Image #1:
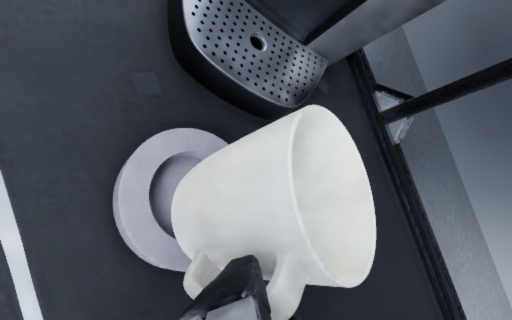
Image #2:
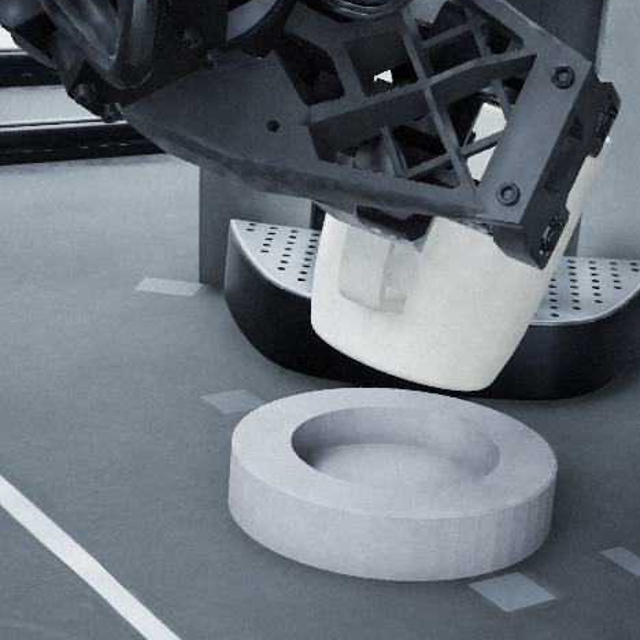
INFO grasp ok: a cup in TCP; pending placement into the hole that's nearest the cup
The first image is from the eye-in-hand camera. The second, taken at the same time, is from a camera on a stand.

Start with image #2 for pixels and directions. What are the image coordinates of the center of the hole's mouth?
[395, 446]
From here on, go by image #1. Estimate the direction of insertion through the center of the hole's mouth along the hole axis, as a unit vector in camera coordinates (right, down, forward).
[-0.56, 0.24, 0.79]
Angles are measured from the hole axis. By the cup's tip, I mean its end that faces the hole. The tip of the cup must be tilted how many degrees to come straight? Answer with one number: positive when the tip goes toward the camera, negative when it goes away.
-15°
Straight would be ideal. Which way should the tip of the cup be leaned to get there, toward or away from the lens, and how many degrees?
Away from the lens, 15°
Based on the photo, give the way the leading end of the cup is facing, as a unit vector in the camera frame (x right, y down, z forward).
[-0.76, 0.25, 0.61]
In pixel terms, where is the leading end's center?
[211, 215]
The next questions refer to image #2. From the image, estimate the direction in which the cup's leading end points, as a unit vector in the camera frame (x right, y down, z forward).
[-0.33, 0.92, 0.19]
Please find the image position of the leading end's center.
[399, 356]
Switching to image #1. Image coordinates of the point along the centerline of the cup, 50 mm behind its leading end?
[274, 202]
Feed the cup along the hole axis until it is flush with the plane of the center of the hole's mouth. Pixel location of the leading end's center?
[187, 220]
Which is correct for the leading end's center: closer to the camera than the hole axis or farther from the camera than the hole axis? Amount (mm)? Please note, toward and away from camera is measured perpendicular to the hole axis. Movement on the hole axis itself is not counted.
closer, 12.0 mm
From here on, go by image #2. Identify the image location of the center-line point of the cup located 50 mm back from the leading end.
[451, 208]
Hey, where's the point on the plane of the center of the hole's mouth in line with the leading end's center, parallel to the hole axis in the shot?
[389, 470]
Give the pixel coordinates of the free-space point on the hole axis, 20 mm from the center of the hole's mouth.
[401, 391]
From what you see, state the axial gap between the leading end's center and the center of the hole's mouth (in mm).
39.4 mm
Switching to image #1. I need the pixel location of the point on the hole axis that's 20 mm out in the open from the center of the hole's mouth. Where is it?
[207, 191]
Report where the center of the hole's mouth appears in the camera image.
[196, 195]
